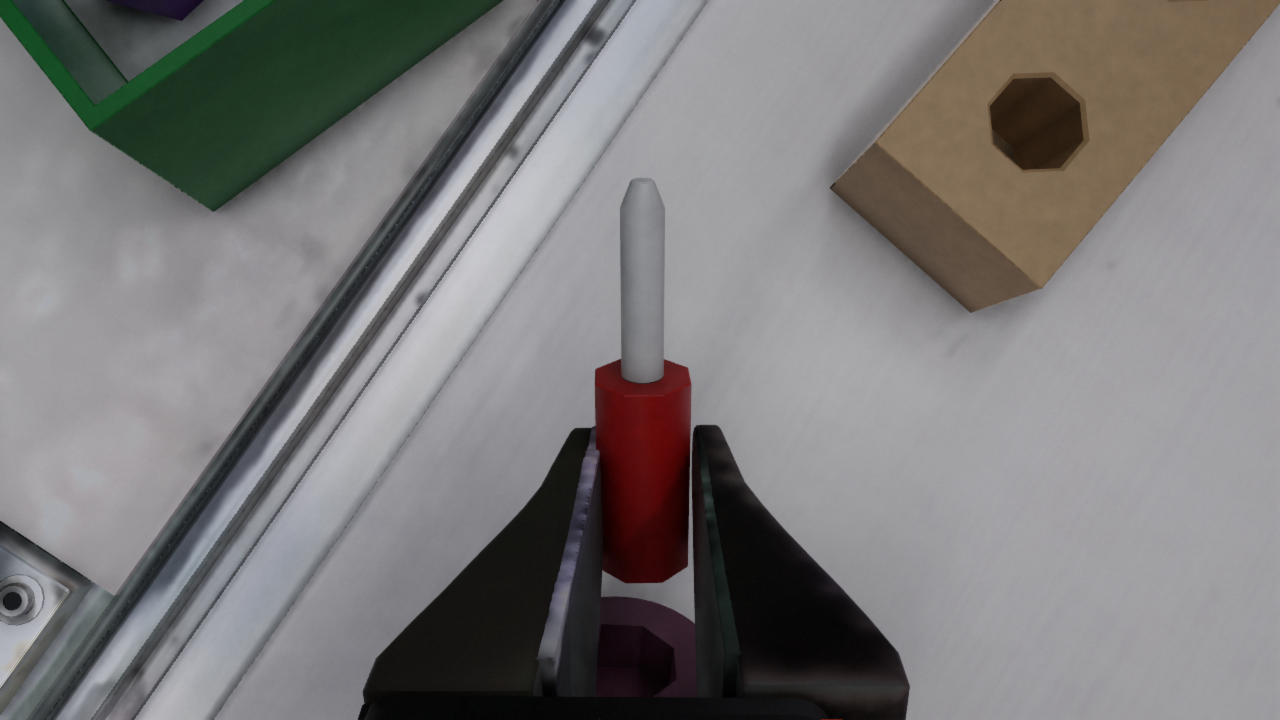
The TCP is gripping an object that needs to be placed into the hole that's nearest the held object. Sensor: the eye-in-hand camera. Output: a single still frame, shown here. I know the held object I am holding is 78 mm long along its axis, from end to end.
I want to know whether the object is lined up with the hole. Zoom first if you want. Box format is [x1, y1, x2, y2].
[370, 90, 1000, 720]
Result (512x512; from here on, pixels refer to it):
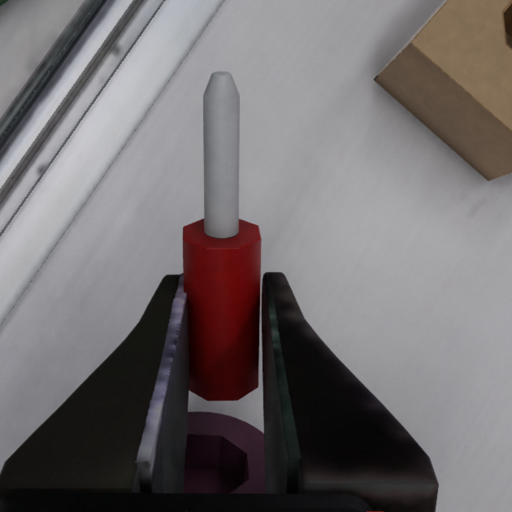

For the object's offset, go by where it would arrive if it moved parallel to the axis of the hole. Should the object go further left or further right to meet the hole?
left

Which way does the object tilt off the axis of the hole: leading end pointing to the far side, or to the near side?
near side

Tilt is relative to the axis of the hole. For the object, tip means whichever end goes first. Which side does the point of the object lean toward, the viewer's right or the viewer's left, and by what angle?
The viewer's right, 5.3°

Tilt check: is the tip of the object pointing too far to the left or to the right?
right

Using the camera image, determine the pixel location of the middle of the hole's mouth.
(205,464)

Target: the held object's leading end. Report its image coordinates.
(221,380)

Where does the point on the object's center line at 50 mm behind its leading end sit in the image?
(221,194)

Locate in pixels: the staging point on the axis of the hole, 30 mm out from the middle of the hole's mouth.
(214,372)

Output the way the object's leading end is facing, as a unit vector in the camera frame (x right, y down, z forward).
[0.00, 0.92, 0.38]

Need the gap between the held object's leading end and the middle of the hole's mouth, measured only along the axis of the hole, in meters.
0.0280 m

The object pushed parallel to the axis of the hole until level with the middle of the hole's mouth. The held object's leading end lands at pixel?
(212,465)

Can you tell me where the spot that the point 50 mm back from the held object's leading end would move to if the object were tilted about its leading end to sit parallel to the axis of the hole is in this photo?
(241,200)
